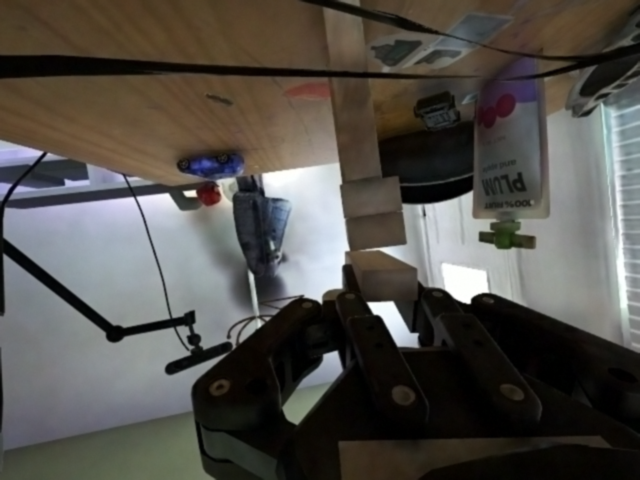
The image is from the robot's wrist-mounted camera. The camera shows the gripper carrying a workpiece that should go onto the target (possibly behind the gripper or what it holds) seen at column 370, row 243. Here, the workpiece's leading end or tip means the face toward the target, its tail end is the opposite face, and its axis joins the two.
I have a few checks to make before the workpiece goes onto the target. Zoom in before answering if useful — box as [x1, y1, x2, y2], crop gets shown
[320, 190, 450, 320]
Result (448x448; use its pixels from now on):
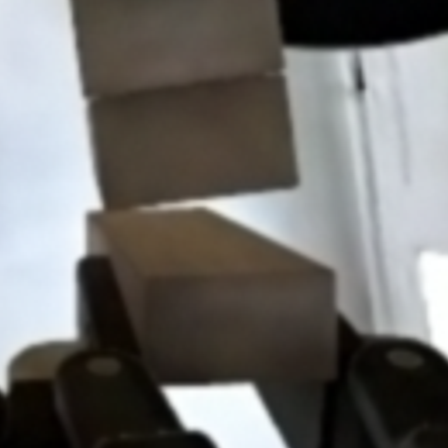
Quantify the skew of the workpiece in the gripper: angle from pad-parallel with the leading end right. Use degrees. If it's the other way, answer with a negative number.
-0.6
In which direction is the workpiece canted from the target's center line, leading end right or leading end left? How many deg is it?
6.1° right
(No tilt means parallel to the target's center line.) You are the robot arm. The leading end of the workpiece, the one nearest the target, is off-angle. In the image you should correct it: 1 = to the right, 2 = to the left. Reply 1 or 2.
2
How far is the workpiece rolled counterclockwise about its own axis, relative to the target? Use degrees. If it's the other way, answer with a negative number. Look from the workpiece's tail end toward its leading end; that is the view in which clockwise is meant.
-5.2
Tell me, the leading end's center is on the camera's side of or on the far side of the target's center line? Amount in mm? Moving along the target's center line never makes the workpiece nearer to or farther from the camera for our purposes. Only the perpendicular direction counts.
Hard to tell from this view: probably between 20 mm to the camera's side and 10 mm to the far side. A closer look or another angle would help.
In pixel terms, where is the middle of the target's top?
(173, 182)
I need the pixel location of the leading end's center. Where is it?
(182, 233)
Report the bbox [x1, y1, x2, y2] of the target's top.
[92, 161, 305, 215]
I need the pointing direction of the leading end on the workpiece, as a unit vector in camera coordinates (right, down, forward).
[-0.03, -1.00, -0.07]
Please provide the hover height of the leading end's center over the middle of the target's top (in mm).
8
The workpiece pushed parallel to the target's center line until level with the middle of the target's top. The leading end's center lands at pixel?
(176, 182)
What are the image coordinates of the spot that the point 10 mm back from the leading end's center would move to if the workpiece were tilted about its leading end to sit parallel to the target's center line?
(190, 293)
